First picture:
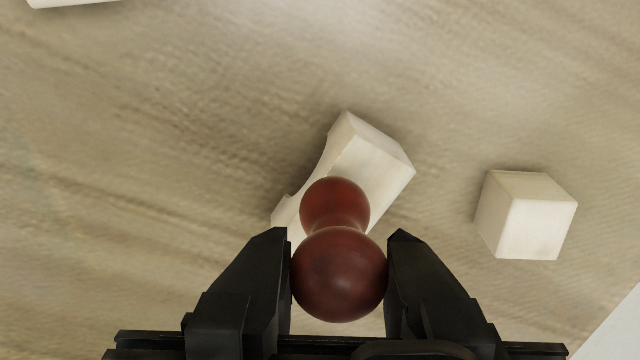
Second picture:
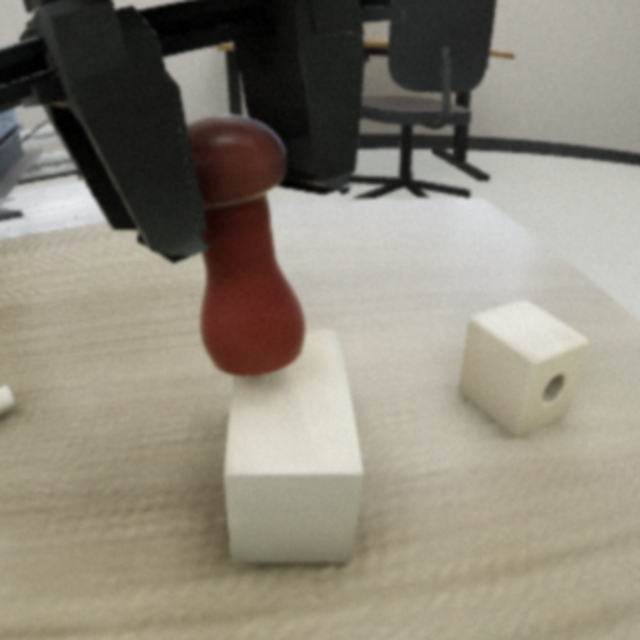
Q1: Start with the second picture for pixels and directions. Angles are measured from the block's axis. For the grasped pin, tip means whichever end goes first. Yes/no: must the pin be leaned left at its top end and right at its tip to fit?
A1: no
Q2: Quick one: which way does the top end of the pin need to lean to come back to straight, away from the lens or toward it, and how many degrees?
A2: Toward the lens, 2°
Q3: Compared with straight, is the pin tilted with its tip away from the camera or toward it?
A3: It's tilted with its tip toward the camera.
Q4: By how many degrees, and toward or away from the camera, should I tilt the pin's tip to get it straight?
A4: 2 degrees, away from the camera.
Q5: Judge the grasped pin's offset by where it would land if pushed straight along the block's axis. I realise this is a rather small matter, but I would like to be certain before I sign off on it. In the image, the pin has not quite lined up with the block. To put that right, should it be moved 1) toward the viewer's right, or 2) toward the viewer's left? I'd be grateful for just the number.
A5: 1
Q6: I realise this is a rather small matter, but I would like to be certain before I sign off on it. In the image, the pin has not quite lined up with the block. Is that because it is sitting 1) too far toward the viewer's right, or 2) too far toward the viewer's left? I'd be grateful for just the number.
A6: 2
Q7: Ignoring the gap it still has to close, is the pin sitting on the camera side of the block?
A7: No
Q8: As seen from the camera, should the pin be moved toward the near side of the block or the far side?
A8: near
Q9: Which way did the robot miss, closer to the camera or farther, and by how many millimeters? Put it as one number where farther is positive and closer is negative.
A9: +5.5 mm
